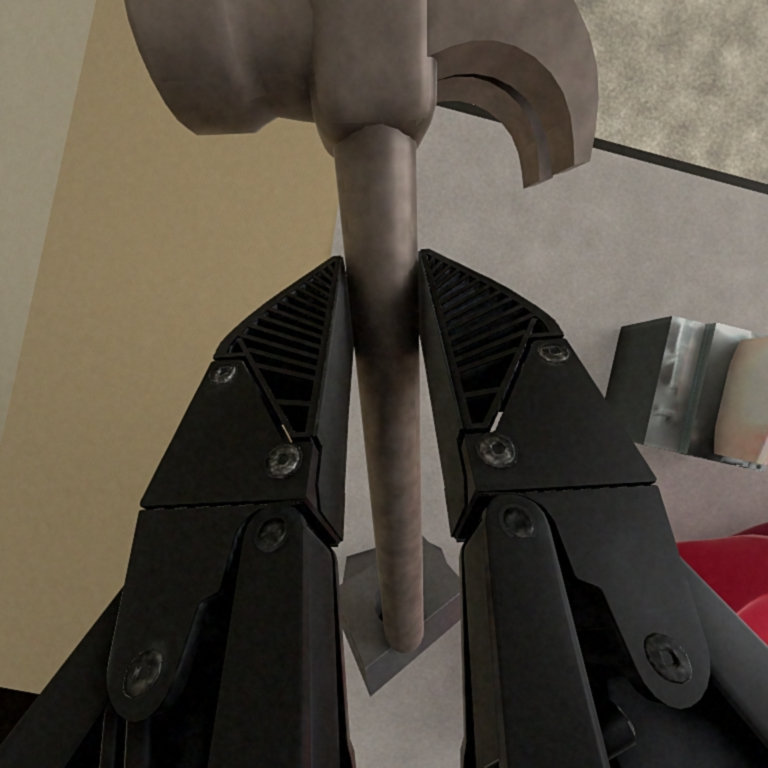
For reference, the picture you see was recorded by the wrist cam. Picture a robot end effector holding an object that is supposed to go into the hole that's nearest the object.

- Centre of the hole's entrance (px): x=393, y=602
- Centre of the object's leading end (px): x=403, y=628
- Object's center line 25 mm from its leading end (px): x=402, y=601
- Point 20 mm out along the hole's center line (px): x=391, y=580
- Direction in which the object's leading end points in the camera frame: [0.06, 0.92, 0.39]
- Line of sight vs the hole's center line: 31°
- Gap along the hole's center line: 0.7 mm
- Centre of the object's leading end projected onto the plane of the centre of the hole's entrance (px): x=403, y=629
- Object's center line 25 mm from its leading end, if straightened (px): x=401, y=600
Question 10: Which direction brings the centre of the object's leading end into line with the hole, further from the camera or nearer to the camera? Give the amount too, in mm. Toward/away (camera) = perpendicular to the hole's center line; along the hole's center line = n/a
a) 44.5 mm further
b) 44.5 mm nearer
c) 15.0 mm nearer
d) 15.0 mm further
d
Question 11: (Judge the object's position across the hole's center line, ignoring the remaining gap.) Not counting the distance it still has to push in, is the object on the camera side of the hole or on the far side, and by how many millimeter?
On the camera side, 15.0 mm.
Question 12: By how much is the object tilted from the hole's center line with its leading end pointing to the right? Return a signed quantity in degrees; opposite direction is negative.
-1
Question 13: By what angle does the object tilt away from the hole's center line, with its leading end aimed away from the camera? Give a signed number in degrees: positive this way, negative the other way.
1
